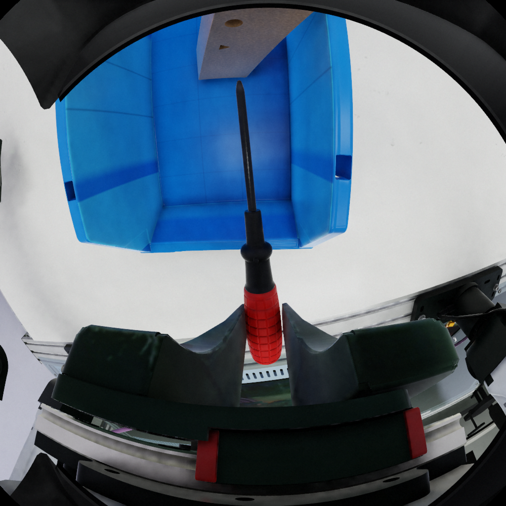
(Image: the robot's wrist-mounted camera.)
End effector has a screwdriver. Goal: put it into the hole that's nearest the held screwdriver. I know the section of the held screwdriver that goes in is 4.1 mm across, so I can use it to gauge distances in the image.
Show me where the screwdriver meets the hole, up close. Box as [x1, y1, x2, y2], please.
[140, 0, 280, 140]
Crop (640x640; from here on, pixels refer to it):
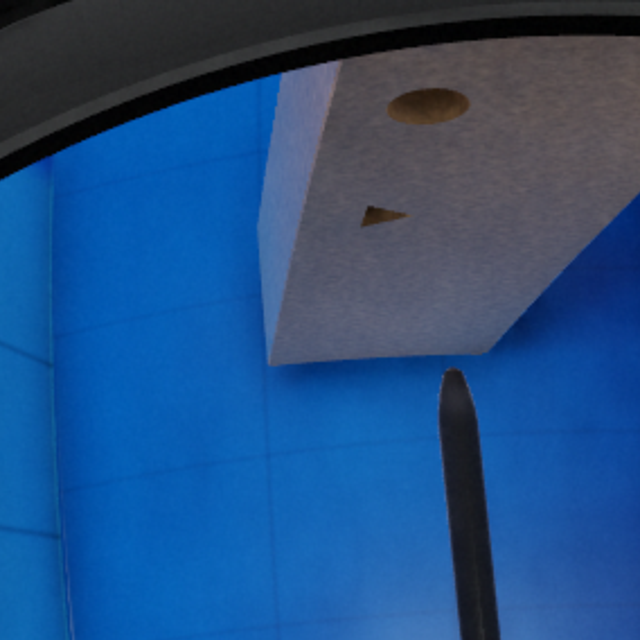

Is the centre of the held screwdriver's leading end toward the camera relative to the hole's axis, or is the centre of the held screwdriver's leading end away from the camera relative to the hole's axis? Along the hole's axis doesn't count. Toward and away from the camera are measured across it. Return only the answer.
away

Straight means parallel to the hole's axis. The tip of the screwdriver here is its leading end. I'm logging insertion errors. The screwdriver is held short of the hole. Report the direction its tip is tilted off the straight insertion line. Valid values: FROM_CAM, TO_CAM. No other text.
FROM_CAM

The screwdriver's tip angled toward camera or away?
away
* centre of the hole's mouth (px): x=428, y=107
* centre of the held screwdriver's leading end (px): x=452, y=368
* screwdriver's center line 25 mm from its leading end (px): x=475, y=592
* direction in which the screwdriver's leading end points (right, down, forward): [-0.10, -0.92, -0.38]
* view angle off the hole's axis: 60°
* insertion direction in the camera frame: [-0.08, -0.90, -0.44]
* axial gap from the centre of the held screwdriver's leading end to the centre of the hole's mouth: 3.0 cm
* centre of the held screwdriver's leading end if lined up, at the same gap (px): x=451, y=351
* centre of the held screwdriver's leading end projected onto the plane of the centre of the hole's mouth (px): x=430, y=133
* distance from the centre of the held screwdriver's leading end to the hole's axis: 0.7 cm
